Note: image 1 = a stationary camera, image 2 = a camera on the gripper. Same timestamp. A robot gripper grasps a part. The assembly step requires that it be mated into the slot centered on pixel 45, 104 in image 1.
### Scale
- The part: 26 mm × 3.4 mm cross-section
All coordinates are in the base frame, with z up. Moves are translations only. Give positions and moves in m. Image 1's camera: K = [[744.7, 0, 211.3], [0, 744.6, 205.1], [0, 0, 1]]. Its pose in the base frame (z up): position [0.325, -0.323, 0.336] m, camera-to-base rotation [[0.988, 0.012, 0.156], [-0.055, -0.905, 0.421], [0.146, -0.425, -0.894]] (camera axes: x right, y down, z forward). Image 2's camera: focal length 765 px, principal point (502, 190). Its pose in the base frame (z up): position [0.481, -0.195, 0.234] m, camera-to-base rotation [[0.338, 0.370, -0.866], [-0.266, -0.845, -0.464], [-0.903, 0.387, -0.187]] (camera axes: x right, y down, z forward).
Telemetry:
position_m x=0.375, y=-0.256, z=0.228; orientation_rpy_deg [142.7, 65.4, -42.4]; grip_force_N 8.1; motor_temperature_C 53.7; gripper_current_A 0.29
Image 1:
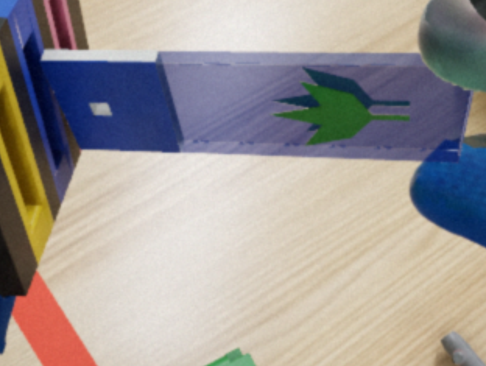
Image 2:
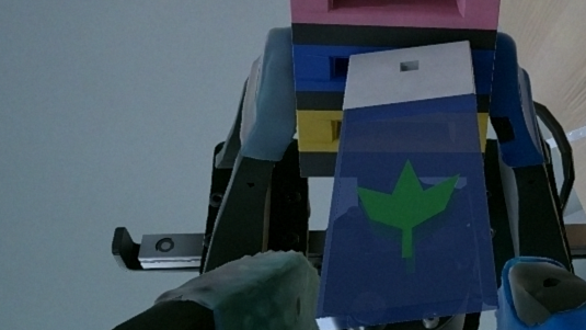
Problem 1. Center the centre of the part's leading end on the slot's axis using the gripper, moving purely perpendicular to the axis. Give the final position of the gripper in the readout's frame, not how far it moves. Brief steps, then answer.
Now at x=0.375, y=-0.256, z=0.228
Move by x=-0.002, y=-0.003, z=0.004
x: 0.375 - 0.002 = 0.373
y: -0.256 - 0.003 = -0.259
z: 0.228 + 0.004 = 0.232
=> x=0.373, y=-0.259, z=0.232
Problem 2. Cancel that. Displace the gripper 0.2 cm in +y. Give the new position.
x=0.375, y=-0.254, z=0.228
